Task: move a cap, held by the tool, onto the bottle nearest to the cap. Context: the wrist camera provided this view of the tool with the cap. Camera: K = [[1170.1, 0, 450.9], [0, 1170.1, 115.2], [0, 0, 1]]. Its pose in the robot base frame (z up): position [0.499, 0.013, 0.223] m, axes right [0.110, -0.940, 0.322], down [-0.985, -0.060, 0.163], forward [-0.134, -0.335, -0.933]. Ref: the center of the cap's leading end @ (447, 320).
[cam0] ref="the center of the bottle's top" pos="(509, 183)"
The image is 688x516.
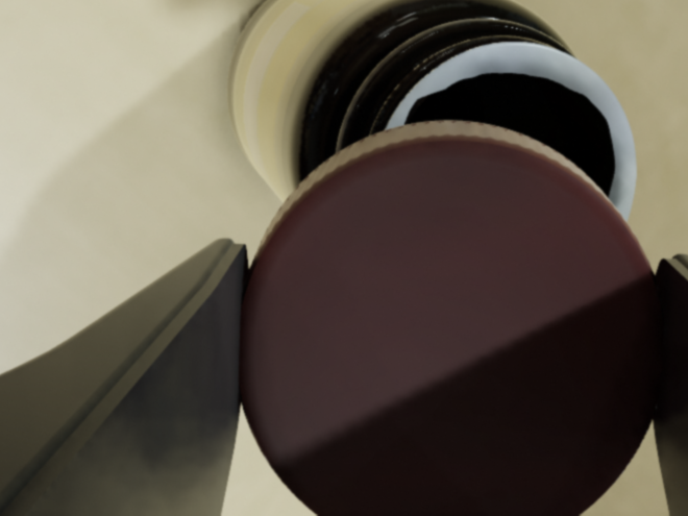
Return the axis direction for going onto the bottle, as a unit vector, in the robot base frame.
[0.00, 0.00, -1.00]

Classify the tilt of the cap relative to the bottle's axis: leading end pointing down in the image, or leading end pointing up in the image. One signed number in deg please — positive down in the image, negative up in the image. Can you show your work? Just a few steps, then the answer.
Leading end at (447, 320)
10 mm back along its center line: (451, 348)
If it were straight, that would be at (481, 355)
The difference has a component of 8.2 px up in the image
At about 10.23 px/mm, that's 8.2 / 10.23 = 0.8 mm
Its back end leans asin(0.8 / 10) = 5° that way, so its leading end points down in the image
=> 5

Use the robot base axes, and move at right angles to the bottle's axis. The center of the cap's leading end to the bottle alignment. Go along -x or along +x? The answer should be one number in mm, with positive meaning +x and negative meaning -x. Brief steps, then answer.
Move right ≈ 17.6 mm, along [0.12, -0.99, 0.00]
Move down in the image ≈ -6.7 mm, along [-0.99, -0.12, 0.00]
x: 17.6 × 0.12 + -6.7 × -0.99 = 8.7 mm
=> 8.7

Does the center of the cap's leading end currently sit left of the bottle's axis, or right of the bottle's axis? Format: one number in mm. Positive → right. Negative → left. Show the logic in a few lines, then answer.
Leading end at (447, 320), bottle at (509, 183)
Gap along the axis ≈ 27.3 mm
Pushed straight on, it lands at (376, 247)
Its miss has a component of 133.9 px left
Scale that way ≈ 7.63 px/mm
Offset = 133.9 / 7.63 = 17.5 mm
=> -17.5

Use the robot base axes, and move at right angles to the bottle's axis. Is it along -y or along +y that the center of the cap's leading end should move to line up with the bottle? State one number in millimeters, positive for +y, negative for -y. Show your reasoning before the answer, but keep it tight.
Move right ≈ 17.6 mm, along [0.12, -0.99, 0.00]
Move down in the image ≈ -6.7 mm, along [-0.99, -0.12, 0.00]
y: 17.6 × -0.99 + -6.7 × -0.12 = -16.6 mm
=> -16.6

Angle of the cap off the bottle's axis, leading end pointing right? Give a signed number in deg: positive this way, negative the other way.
16

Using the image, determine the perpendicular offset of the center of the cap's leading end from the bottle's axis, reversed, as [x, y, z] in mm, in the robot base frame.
[8.7, -16.6, 0.0]

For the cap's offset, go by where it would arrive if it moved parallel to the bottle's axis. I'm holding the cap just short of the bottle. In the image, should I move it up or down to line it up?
up
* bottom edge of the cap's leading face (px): (448, 514)
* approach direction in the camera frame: [-0.32, -0.16, 0.93]
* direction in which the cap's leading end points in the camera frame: [-0.04, -0.09, 0.99]
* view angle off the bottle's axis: 25°
